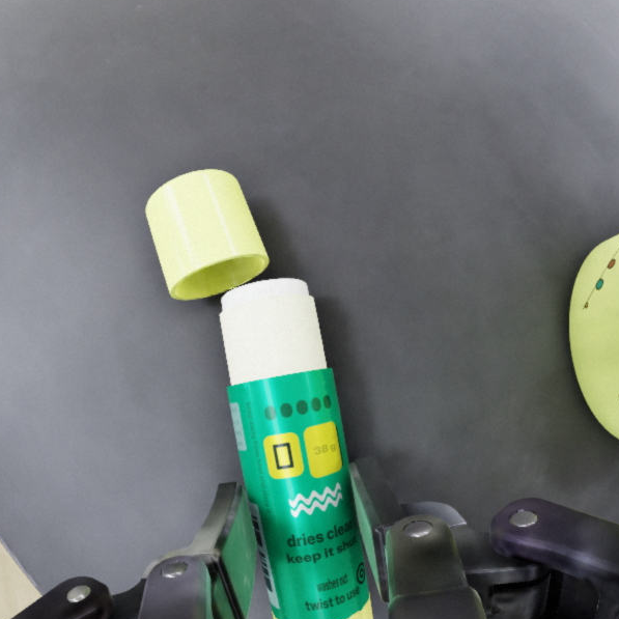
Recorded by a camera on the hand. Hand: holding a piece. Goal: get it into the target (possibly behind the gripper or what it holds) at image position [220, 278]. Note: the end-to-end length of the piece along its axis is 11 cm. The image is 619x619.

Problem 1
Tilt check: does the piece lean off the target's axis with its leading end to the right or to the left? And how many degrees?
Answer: 10° right

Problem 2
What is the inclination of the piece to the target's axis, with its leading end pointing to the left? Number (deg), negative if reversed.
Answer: -10

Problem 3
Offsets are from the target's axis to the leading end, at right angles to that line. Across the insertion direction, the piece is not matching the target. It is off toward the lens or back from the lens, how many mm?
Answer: Toward the lens, 2 mm.

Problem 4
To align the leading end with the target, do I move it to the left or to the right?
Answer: left

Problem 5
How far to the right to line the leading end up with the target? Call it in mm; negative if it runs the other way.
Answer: -11

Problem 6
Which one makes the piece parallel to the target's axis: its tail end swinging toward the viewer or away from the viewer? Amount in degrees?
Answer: 0°
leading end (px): [263, 291]
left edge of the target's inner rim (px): [176, 295]
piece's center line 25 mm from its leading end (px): [279, 377]
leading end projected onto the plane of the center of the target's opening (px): [253, 264]
